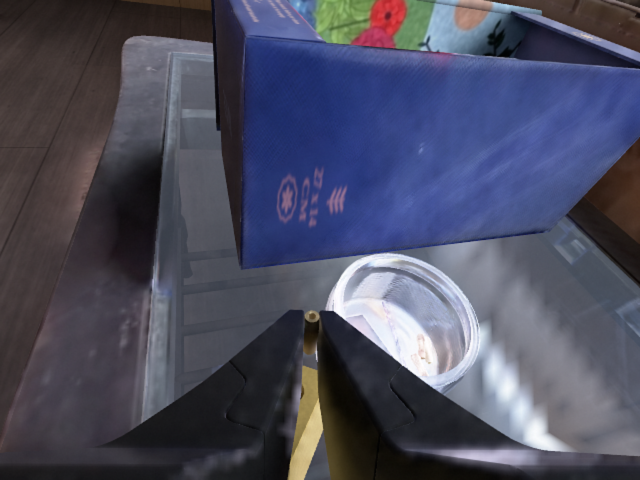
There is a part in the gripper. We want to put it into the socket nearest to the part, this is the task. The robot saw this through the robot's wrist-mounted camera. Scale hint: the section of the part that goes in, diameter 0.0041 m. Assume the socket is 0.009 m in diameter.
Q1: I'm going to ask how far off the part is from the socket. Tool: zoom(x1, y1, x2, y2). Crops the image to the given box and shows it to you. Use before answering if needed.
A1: zoom(230, 270, 380, 420)
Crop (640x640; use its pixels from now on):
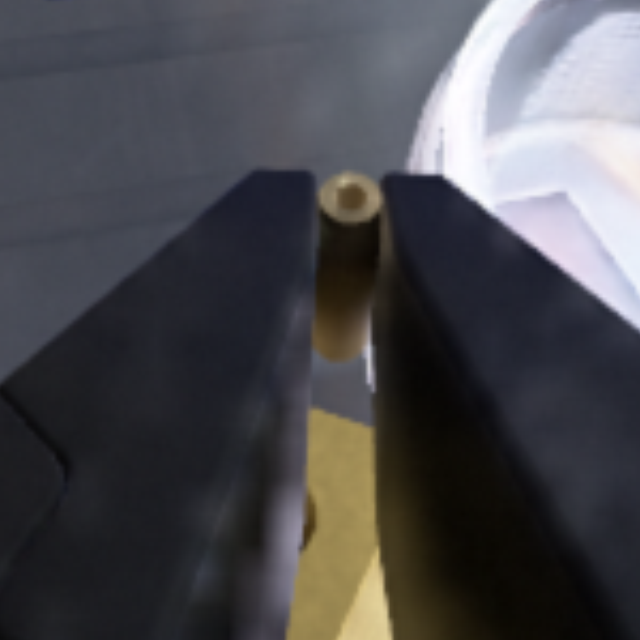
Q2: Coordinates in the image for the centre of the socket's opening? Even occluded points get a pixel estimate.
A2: (255, 515)
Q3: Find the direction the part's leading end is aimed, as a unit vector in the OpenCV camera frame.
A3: [-0.07, 0.77, 0.64]
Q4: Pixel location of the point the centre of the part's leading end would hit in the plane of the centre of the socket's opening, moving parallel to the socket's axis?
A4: (325, 514)
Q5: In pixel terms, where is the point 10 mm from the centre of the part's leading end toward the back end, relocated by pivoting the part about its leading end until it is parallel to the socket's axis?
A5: (347, 222)
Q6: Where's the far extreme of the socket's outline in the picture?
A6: (259, 464)
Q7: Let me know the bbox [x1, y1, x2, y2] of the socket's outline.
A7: [193, 465, 316, 570]
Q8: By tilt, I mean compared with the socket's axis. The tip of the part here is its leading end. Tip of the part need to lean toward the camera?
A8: Yes
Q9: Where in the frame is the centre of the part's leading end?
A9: (338, 338)
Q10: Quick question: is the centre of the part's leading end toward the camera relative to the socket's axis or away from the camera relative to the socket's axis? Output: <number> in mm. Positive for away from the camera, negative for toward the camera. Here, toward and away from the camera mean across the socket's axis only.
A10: +0.4
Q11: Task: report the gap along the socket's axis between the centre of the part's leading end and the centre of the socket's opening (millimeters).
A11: 17.2 mm
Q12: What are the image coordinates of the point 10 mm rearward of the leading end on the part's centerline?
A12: (346, 251)
